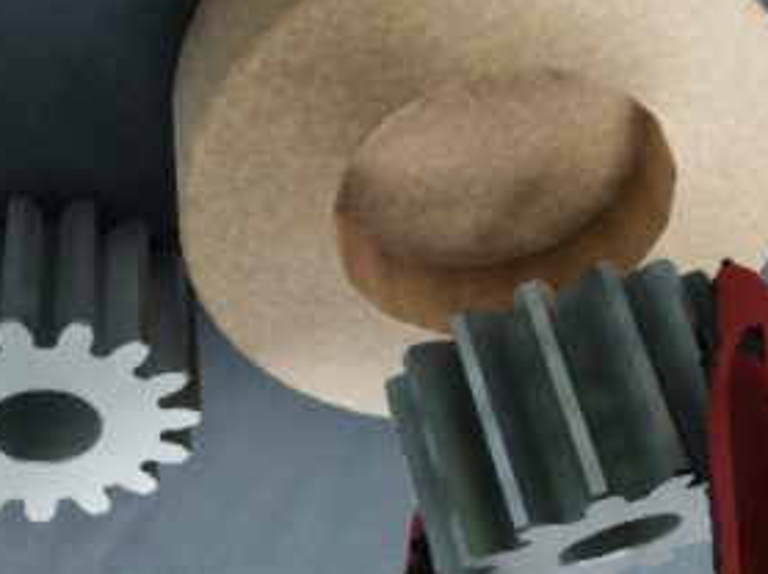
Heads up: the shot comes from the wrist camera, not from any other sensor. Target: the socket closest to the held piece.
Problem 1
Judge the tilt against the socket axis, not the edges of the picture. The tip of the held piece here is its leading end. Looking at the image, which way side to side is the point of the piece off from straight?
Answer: Left
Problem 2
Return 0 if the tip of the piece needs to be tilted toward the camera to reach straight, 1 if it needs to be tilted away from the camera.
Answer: 1
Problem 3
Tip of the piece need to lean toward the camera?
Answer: No
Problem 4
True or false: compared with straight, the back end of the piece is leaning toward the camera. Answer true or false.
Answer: false
